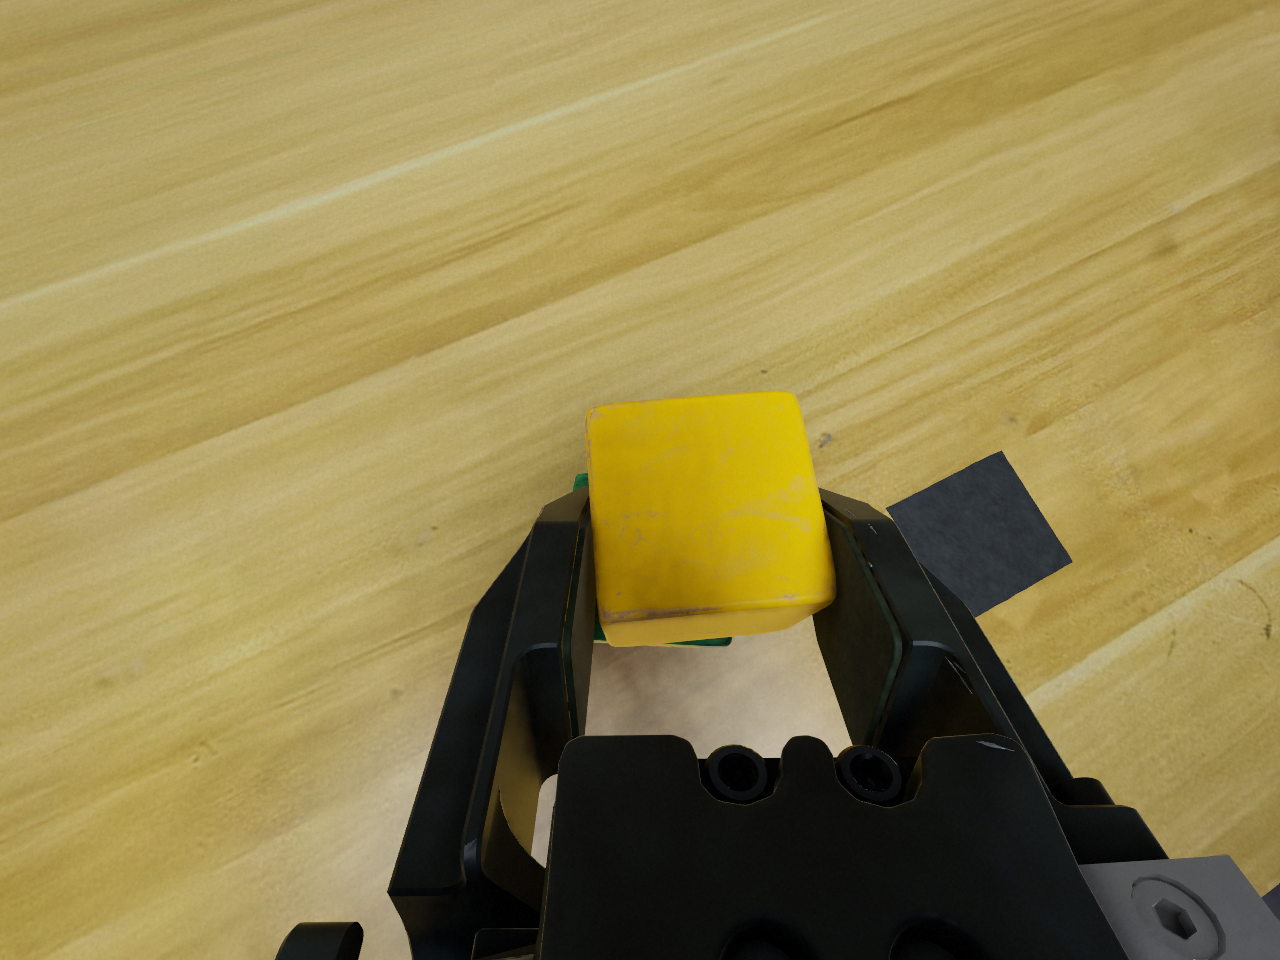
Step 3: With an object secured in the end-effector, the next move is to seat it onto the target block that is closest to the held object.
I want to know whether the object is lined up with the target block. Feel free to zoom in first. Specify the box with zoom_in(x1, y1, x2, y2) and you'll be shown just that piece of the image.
zoom_in(490, 320, 940, 770)
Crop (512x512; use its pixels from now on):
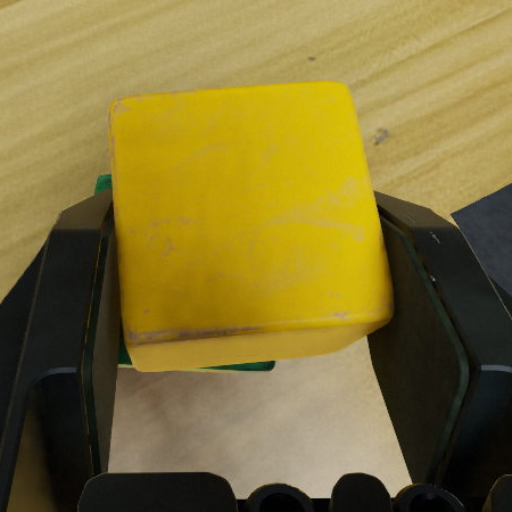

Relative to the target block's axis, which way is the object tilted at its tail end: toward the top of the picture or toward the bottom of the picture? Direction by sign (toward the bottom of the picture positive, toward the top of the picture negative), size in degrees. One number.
-5.5

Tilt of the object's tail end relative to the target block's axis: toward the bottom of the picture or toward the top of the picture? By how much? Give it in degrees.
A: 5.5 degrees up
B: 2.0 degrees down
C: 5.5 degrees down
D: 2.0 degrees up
A

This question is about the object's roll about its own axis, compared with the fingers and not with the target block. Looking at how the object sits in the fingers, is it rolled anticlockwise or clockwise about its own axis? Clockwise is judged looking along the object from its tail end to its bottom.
Anticlockwise

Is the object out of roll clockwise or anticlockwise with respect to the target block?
Anticlockwise

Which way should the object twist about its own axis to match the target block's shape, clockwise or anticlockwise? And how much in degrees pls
Clockwise, 8.1 degrees

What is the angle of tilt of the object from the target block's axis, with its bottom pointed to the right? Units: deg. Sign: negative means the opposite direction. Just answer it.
2.9

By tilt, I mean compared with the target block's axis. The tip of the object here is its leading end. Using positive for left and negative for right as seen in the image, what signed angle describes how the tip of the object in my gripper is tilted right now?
-2.9°

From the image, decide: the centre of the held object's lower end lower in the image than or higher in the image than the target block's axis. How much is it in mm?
0 mm

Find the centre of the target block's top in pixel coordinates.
(184, 268)

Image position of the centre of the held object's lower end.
(224, 265)

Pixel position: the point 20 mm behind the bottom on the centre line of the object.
(233, 237)

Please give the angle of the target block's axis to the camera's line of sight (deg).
9.7 degrees

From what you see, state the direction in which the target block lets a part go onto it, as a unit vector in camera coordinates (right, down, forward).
[-0.06, 0.27, 0.96]

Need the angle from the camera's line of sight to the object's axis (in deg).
15.2 degrees

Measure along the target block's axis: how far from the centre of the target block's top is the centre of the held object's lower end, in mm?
Can't tell exactly from nearly end-on: about 0 to 14 mm. A side view would help.

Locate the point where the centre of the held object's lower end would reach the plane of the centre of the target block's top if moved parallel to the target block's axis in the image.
(222, 267)
